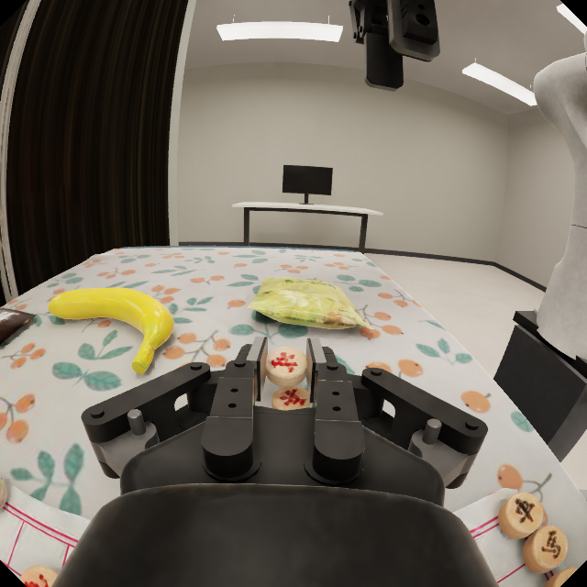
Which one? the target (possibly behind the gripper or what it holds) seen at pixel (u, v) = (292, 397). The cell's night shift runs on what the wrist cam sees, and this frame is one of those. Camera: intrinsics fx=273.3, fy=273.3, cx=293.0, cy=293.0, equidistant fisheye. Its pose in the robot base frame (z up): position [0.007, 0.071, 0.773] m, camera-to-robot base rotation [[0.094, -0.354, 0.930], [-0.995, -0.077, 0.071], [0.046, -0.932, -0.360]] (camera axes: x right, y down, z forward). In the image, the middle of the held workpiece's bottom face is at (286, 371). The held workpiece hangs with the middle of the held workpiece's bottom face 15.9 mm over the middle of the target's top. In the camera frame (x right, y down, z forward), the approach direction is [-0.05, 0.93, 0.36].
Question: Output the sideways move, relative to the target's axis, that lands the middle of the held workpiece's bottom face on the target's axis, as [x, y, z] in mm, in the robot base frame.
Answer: [-4.6, -4.6, 0.0]
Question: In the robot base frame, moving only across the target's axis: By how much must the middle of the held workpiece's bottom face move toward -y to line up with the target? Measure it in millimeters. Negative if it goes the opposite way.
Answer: 4.6
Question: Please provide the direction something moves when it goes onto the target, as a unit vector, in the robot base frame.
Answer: [0.00, 0.00, -1.00]
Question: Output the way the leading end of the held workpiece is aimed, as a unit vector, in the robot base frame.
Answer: [0.18, 0.00, -0.98]
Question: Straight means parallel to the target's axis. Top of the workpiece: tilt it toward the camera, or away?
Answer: Away
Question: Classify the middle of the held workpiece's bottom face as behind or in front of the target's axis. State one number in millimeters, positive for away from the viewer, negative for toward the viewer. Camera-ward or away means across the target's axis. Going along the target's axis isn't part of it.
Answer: 4.9
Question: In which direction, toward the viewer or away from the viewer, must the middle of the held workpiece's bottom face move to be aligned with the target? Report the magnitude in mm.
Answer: Toward, 4.9 mm
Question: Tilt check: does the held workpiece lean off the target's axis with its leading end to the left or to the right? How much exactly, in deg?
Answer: Right, 1 deg
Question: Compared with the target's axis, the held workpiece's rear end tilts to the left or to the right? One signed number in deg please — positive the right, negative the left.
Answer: -1
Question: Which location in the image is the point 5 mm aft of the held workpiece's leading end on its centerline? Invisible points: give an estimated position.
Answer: (286, 365)
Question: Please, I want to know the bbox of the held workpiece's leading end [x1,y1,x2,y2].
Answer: [265, 357, 307, 387]
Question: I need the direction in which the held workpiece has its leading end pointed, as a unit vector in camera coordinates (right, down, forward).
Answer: [-0.03, 0.85, 0.52]
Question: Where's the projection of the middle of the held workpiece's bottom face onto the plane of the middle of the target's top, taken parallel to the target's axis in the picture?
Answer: (285, 391)
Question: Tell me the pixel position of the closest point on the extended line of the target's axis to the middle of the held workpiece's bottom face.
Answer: (293, 377)
